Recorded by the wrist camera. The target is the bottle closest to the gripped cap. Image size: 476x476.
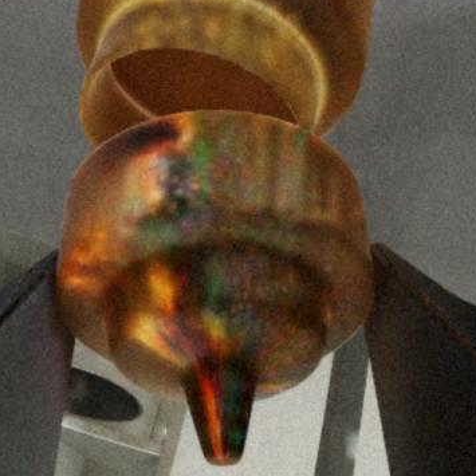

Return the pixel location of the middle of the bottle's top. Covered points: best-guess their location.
[190, 135]
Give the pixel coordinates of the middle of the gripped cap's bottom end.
[213, 218]
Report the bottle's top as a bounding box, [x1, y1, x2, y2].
[77, 43, 308, 209]
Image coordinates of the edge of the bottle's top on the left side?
[76, 101]
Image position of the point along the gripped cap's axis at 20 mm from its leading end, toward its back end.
[215, 305]
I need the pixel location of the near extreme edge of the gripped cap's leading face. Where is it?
[245, 109]
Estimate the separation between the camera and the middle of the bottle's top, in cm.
16.7 cm
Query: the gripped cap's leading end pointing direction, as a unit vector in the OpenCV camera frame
[-0.02, -0.69, 0.72]
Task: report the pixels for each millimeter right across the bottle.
4.7
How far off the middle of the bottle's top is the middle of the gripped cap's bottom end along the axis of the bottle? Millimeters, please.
22.1 mm
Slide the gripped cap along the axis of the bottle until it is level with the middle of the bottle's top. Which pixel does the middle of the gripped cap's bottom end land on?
[236, 135]
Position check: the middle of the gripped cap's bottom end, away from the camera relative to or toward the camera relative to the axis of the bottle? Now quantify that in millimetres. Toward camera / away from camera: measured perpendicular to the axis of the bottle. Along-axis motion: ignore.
4.2 mm toward
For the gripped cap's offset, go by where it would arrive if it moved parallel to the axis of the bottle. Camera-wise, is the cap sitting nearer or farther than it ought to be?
nearer
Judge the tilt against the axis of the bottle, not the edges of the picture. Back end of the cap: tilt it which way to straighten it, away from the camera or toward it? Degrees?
Away from the camera, 6°
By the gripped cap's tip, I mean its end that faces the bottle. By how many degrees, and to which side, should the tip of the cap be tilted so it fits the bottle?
12° to the right
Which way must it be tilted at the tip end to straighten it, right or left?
right
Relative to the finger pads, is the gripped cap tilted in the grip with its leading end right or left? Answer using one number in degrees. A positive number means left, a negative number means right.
1
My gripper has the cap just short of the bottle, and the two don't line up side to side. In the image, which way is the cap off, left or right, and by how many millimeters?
Right, 9.3 mm
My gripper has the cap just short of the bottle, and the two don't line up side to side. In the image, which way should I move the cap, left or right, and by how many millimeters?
Left, 9.3 mm
